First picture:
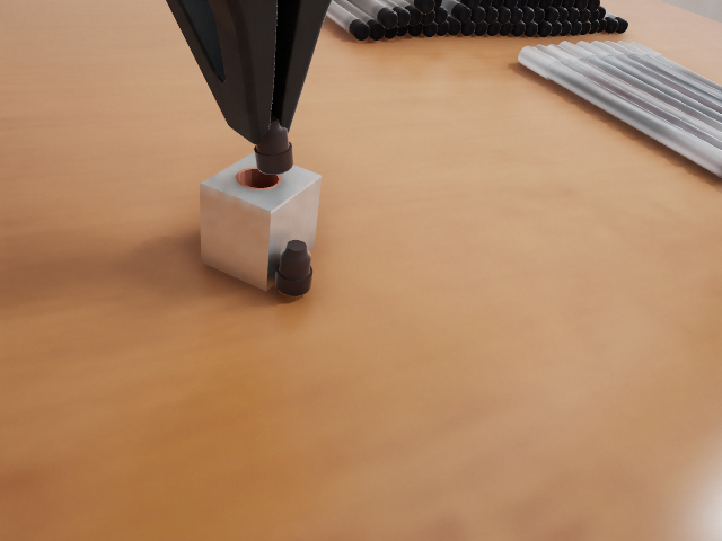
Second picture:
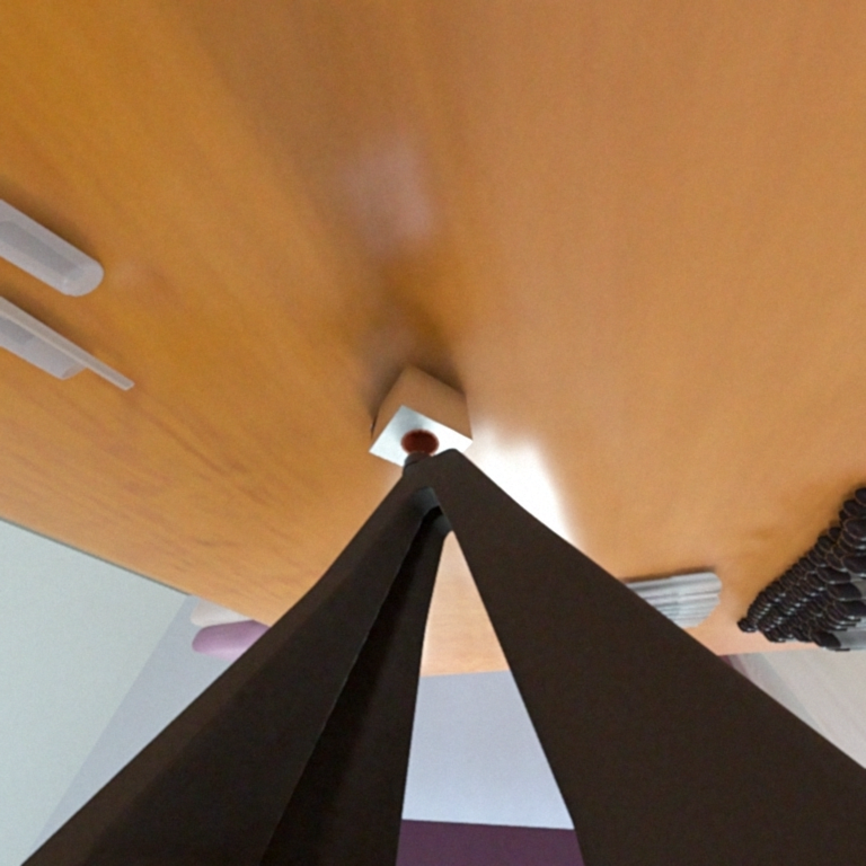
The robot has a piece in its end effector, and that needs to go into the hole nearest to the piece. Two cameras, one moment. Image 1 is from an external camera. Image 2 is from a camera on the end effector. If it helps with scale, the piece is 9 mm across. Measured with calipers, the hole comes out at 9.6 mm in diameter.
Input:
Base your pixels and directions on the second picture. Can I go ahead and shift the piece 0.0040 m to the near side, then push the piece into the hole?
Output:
No. Swing the piece's tail end 10° to the far side, pivoting on its leading end. Then make that move, and push it straight in.
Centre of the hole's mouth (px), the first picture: (258, 178)
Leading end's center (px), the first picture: (275, 167)
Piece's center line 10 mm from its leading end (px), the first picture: (270, 129)
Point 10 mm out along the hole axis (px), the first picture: (260, 141)
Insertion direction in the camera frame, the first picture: [-0.13, 0.80, 0.59]
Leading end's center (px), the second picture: (419, 462)
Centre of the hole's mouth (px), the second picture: (420, 444)
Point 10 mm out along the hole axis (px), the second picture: (418, 470)
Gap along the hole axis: 0.0033 m
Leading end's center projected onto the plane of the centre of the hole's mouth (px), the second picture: (419, 454)
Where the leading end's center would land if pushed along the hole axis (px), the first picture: (275, 179)
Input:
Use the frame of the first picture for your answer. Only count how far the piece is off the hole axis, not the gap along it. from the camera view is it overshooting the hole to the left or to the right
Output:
to the right
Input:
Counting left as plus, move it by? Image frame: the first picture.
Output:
4.0 mm
